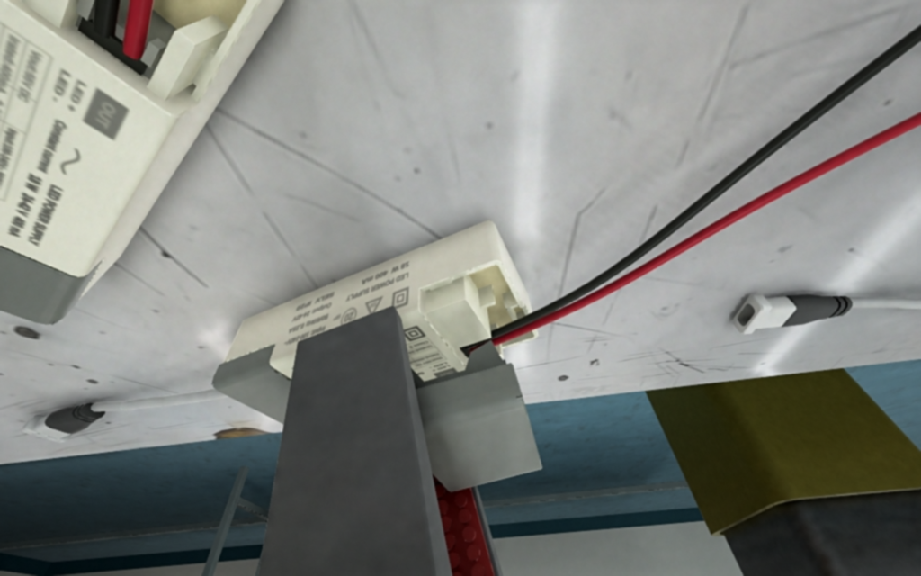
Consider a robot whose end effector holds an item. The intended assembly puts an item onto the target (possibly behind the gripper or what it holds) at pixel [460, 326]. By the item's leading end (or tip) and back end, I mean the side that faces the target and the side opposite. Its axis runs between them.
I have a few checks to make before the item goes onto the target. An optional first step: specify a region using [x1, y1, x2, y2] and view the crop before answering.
[350, 240, 580, 470]
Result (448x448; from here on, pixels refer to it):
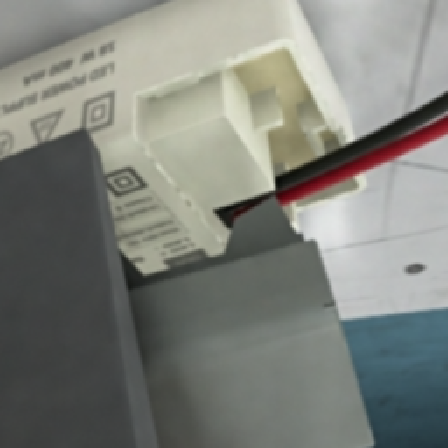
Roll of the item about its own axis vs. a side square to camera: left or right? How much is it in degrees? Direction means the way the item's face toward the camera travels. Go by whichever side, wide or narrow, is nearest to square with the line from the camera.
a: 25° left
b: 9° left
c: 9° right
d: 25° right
b
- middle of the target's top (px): [214, 167]
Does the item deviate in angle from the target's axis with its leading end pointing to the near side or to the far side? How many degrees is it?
far side, 2°
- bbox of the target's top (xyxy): [144, 113, 277, 213]
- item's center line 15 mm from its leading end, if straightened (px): [229, 408]
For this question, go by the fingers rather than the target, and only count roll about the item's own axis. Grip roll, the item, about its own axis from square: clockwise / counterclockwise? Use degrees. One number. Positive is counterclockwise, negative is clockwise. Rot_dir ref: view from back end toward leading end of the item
0
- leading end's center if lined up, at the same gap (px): [223, 289]
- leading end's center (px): [221, 291]
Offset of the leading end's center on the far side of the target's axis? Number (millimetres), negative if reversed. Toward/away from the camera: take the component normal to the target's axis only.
0.6
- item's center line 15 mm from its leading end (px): [241, 405]
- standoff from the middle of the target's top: 20.4 mm
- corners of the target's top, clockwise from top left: [144, 143], [225, 113], [277, 189], [205, 213]
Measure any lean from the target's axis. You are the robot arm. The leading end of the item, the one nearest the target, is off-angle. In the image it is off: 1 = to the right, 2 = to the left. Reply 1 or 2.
2
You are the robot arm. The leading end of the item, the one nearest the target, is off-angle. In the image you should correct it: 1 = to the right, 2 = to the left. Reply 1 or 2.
1
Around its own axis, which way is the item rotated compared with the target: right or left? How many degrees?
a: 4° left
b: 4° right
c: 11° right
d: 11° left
c
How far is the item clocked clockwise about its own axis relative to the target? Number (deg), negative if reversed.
11
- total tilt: 6°
